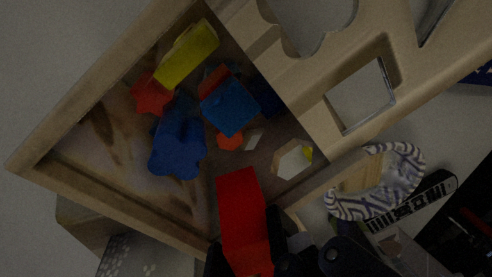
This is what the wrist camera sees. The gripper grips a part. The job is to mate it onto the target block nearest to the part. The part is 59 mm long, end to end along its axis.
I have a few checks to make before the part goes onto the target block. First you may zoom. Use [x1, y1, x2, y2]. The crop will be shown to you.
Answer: [160, 87, 350, 277]
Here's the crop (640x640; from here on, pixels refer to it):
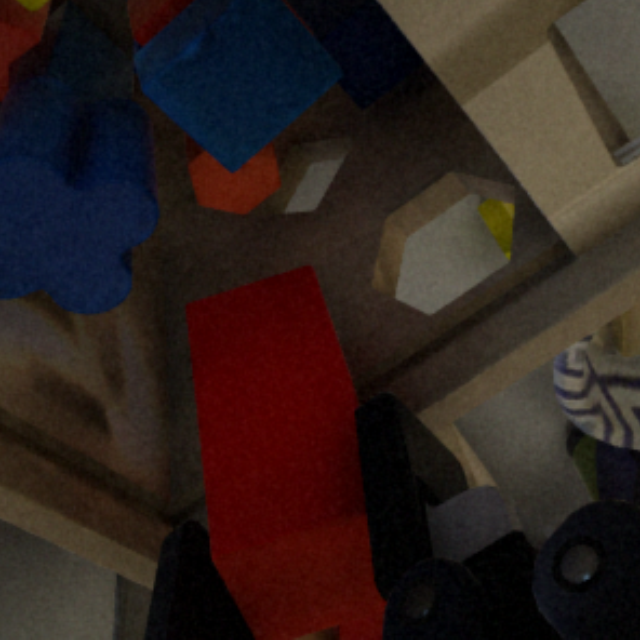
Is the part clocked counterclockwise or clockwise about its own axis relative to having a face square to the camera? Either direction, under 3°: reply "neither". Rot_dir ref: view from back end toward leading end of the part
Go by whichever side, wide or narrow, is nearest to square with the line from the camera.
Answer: Counterclockwise
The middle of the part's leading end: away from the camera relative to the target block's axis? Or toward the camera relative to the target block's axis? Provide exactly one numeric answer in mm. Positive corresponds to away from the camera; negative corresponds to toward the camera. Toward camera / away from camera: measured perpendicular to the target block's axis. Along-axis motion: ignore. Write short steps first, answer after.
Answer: Leading end at (264, 328), target block at (235, 176)
Gap along the axis ≈ 52.0 mm
Pushed straight on, it lands at (239, 200)
Its miss has a component of 23.4 px away from the camera
Scale that way ≈ 2.97 px/mm
Offset = 23.4 / 2.97 = 7.9 mm
Answer: 7.9
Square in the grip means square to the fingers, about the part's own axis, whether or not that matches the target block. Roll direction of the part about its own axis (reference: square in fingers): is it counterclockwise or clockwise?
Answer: Clockwise
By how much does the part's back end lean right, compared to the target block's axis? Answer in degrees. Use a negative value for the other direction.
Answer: 1
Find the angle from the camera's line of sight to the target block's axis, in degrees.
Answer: 33
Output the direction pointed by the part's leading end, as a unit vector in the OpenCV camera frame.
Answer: [-0.18, -0.52, 0.84]
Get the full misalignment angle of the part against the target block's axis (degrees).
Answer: 1
